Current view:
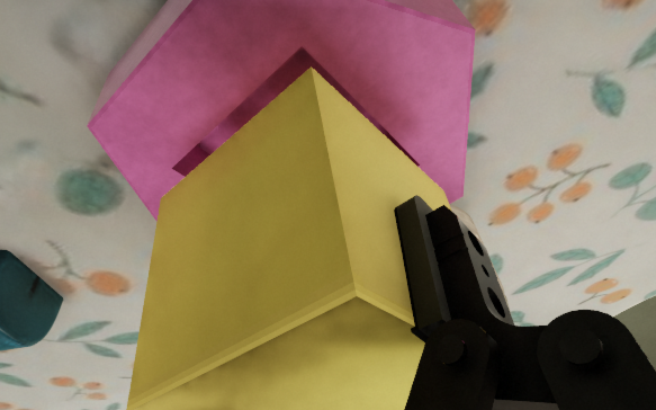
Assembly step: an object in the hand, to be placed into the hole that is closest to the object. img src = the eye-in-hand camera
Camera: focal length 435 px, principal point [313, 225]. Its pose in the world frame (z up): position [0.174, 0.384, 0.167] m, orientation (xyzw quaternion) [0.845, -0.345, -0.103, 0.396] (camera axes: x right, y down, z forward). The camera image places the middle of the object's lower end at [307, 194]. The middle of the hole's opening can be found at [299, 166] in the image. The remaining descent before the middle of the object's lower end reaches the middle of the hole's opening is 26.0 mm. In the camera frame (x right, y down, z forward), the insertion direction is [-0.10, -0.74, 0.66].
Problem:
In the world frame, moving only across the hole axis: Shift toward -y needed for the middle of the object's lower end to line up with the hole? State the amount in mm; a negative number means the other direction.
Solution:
6

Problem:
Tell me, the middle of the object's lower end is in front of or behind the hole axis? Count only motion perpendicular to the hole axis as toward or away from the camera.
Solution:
In front

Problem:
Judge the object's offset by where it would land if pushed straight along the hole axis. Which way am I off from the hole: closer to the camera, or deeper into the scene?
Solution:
Closer to the camera.

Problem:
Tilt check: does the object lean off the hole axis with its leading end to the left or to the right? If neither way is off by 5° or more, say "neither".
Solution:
neither

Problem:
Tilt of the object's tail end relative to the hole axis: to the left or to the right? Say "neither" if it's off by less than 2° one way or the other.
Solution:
neither

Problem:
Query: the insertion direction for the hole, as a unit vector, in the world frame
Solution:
[0.00, 0.00, -1.00]

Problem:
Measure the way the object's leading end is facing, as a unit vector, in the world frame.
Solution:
[0.04, 0.04, -1.00]

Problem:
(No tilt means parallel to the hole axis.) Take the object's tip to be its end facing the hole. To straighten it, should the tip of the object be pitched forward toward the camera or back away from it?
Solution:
The tip should be pitched back away from the camera.

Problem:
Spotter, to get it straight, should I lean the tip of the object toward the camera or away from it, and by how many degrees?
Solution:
Away from the camera, 3.3°

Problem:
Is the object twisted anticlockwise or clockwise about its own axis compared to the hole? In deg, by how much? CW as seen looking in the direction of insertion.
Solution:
0.3° anticlockwise

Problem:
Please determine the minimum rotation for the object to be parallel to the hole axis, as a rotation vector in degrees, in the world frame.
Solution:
[-2, 2, 0]
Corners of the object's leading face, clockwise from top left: [160, 198], [313, 64], [444, 191], [303, 272]
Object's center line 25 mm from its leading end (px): [314, 253]
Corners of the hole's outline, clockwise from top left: [171, 168], [303, 44], [420, 164], [297, 245]
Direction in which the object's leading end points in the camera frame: [-0.10, -0.78, 0.62]
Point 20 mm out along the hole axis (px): [303, 201]
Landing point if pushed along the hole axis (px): [301, 148]
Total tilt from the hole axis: 3.3°
